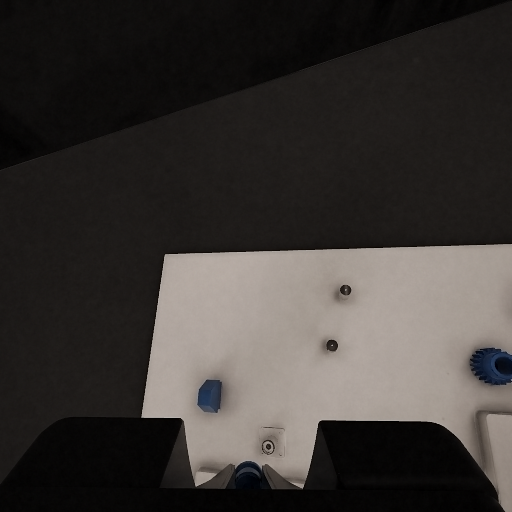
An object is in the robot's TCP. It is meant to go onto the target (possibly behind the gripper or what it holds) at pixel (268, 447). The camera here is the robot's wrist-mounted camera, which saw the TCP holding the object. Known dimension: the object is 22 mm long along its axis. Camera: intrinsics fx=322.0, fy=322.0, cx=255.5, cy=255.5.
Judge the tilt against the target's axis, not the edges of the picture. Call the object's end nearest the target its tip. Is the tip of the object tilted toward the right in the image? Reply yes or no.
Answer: no
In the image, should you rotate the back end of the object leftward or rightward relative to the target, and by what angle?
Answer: Leftward, 12°
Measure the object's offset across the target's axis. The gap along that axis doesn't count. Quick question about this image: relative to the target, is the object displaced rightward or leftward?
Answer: It's displaced rightward.
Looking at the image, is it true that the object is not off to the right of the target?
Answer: No
